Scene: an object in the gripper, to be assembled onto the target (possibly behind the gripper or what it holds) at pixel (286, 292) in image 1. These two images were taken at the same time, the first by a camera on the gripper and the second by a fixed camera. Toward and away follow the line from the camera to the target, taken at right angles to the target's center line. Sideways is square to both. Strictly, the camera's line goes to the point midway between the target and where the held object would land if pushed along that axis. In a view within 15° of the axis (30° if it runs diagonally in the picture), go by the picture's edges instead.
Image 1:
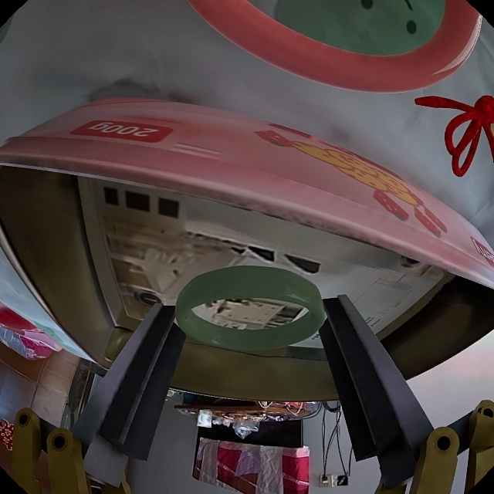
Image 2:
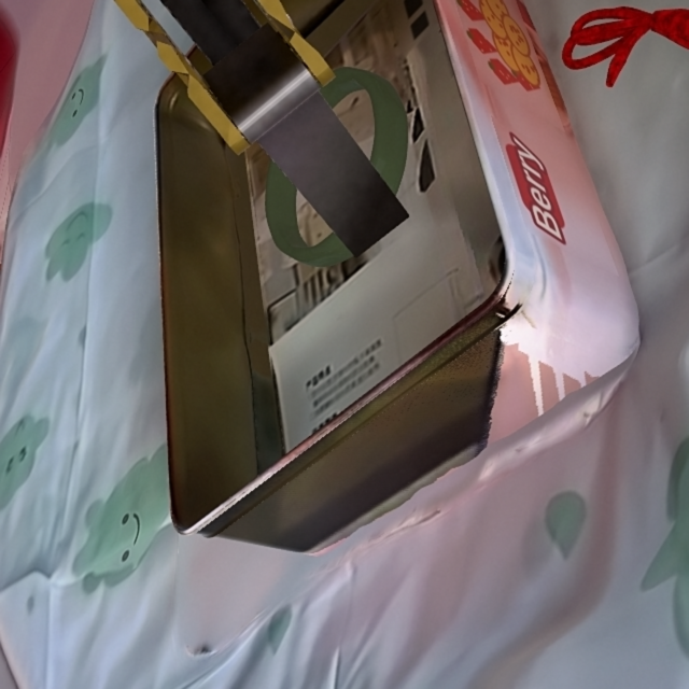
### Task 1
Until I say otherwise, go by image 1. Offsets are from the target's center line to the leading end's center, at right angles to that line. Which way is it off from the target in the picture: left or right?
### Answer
Left
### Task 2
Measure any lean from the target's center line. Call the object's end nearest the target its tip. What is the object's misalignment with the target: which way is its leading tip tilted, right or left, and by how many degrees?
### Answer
Left, 2 degrees
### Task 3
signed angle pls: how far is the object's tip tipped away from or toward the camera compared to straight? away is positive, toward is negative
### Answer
-5°
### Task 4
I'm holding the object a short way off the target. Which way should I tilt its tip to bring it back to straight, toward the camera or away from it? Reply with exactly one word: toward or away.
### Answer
away
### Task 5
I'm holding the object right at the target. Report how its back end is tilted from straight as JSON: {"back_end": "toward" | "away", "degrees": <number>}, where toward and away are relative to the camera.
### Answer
{"back_end": "away", "degrees": 5}
